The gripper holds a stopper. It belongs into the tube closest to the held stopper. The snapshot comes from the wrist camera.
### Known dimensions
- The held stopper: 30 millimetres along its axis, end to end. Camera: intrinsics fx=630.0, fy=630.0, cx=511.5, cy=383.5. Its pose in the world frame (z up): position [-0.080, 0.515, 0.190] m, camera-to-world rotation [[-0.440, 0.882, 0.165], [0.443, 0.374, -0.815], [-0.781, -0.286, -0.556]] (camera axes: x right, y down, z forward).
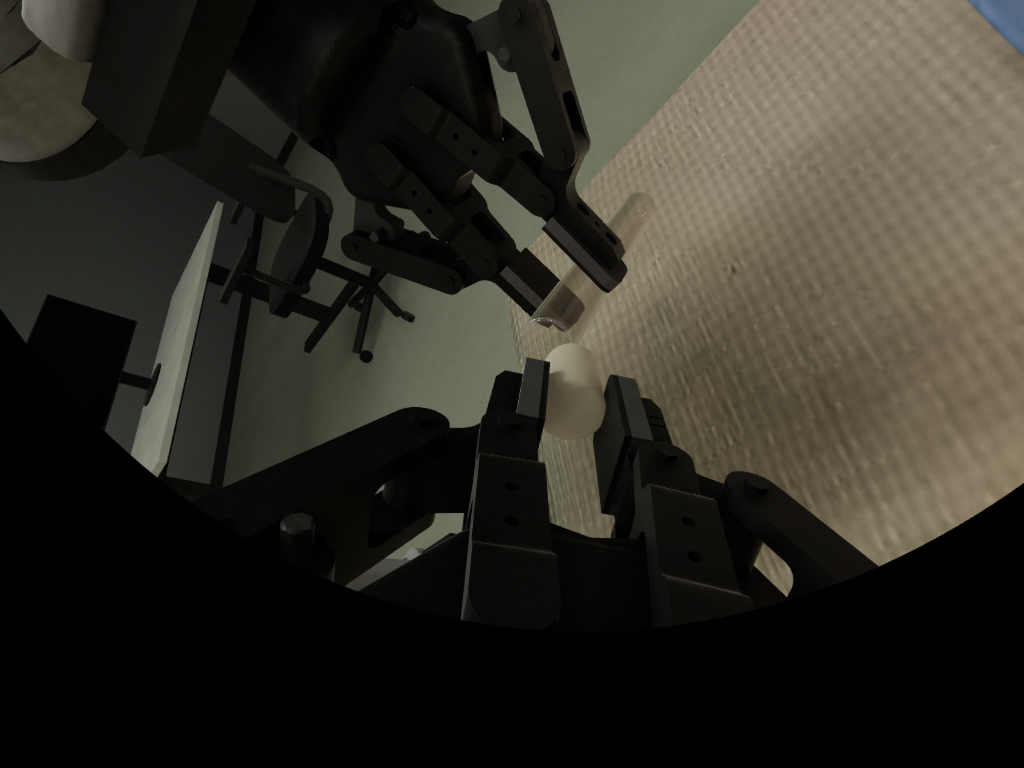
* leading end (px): (570, 366)
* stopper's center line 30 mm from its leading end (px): (570, 412)
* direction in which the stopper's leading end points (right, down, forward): [0.08, -0.44, 0.89]
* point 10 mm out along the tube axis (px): (536, 357)
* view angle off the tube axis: 31 degrees
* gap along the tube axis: 1.88 cm
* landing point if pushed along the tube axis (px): (584, 341)
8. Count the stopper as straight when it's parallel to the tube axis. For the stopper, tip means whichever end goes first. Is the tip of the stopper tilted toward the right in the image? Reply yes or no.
no
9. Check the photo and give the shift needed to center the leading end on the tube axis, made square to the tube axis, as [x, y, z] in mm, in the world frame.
[7.6, -10.3, 6.6]
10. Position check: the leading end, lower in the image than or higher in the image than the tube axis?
higher
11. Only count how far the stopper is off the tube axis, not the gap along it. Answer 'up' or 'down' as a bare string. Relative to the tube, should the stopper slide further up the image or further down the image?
down
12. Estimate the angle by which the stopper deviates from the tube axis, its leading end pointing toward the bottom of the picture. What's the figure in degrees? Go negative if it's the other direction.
4
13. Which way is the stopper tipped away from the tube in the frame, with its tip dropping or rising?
dropping
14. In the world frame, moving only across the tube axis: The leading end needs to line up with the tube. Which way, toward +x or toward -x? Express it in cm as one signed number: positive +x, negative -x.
0.76
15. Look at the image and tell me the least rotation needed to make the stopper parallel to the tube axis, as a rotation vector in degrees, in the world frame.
[12, 1, -10]
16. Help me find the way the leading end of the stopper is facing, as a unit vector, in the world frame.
[-0.28, -0.86, -0.43]
